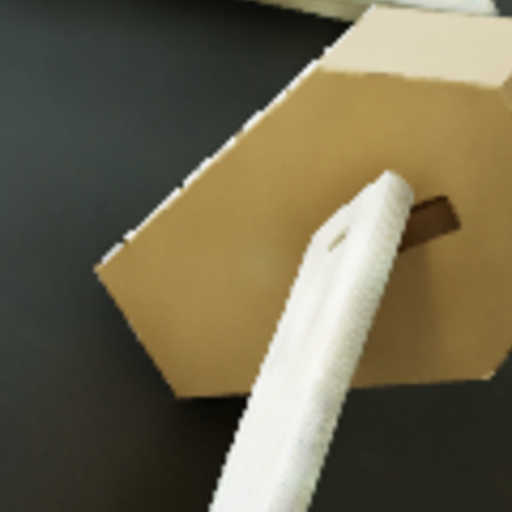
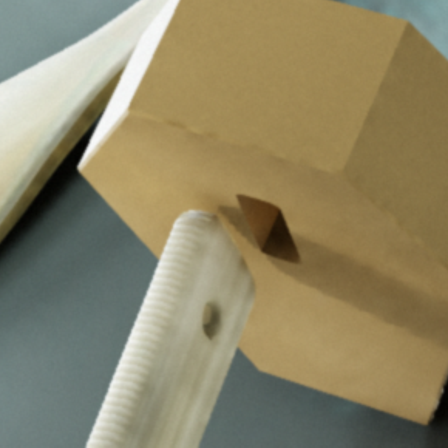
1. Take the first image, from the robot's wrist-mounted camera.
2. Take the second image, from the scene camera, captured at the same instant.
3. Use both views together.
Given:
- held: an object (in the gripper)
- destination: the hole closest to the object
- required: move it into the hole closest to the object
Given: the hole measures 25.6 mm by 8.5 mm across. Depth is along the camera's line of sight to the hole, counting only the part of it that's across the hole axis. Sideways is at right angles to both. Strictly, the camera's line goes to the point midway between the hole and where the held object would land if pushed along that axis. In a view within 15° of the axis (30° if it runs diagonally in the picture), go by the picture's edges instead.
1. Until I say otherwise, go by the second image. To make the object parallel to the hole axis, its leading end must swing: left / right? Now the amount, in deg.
1 degree right
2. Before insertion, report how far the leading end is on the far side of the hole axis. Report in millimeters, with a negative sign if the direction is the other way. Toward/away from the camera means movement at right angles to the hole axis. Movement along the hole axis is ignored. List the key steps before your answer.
The second image: leading end at (223, 243), hole at (269, 230)
The first image: leading end at (364, 210), hole at (404, 229)
Let g be the gap along the axis, d the offset away from the second image's camera, and s the offset to the right in the second image
s ≈ -6.6 mm
In the second image it looks 5.6 mm out along the axis: 0.94 g + 0.34 d = 5.6
In the first image it looks -9.2 mm across the axis (right is positive): -0.72 d + 0.7 s = -9.2
Solving: g = 3.7 mm, d = 6.4 mm
Final answer: 6.4
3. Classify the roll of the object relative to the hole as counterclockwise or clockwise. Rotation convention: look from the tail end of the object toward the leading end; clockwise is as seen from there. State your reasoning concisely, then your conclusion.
Across its leading end, its midline runs from (206, 242) to (240, 245)
Matched to the hole, that would run from (205, 239) to (241, 247)
So it's rolled about 13° counterclockwise
Final answer: Counterclockwise
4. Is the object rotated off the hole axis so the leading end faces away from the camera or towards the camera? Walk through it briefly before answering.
If it were straight, the object would be seen about 71° from end-on
It's seen about 59° from end-on
Its tail end leans 71 - 59 = 12° towards the camera, so its leading end points away from the camera
Final answer: Away
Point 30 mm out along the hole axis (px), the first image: (346, 302)
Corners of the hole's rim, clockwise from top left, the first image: (348, 232), (445, 192), (464, 227), (366, 265)
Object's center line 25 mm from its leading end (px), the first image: (340, 270)
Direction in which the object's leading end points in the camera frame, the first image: [0.32, -0.67, 0.67]
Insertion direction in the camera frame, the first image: [0.51, -0.64, 0.58]
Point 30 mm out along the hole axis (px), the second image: (203, 380)
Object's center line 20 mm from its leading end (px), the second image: (185, 334)
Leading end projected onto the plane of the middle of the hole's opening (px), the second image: (231, 226)
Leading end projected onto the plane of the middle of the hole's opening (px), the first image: (372, 201)
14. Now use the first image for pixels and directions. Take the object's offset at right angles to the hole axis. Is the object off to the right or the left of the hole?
It's off to the left.
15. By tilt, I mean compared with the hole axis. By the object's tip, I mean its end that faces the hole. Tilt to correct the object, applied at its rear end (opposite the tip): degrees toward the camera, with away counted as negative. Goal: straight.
-8°
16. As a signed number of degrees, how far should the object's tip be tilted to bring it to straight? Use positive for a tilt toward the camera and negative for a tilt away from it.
+8°
